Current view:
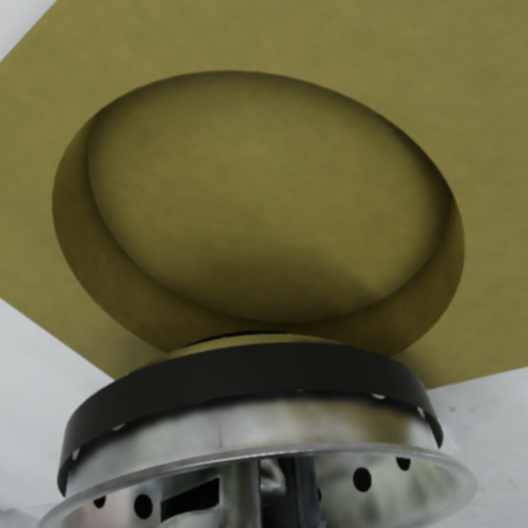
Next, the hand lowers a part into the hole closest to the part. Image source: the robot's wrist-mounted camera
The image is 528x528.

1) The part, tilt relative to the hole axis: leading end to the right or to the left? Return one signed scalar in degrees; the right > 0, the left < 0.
-17
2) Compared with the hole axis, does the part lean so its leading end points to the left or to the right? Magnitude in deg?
17° left
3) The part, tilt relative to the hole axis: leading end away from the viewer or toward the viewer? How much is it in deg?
4° toward
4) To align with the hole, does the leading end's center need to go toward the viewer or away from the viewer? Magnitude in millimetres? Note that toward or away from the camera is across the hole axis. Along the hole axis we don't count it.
29.7 mm toward
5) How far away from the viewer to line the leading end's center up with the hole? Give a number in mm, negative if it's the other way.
-29.7
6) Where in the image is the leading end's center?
[242, 379]
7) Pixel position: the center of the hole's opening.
[247, 264]
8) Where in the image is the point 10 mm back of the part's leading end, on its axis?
[247, 421]
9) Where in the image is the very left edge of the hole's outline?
[53, 222]
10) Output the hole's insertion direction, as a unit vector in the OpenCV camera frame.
[0.18, -0.68, 0.71]
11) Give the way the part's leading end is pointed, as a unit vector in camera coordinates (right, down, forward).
[-0.10, -0.75, 0.65]
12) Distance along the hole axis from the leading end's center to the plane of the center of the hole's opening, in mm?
7.6 mm
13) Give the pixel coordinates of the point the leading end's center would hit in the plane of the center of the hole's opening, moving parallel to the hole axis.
[247, 352]
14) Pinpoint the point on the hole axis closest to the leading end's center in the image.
[240, 292]
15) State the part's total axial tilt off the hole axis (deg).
17
